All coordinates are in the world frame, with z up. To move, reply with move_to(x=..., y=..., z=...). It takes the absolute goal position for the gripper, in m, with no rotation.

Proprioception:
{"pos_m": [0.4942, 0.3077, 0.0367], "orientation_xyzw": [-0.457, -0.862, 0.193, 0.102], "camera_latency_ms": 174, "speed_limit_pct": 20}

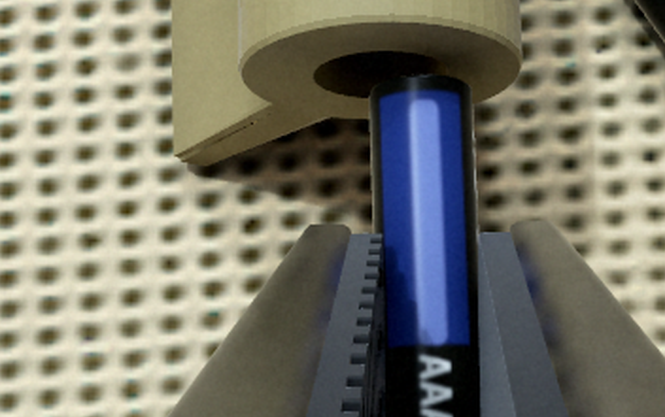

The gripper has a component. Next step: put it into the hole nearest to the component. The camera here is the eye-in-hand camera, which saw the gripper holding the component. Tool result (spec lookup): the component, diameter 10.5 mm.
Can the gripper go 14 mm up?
move_to(x=0.4942, y=0.3077, z=0.0507)
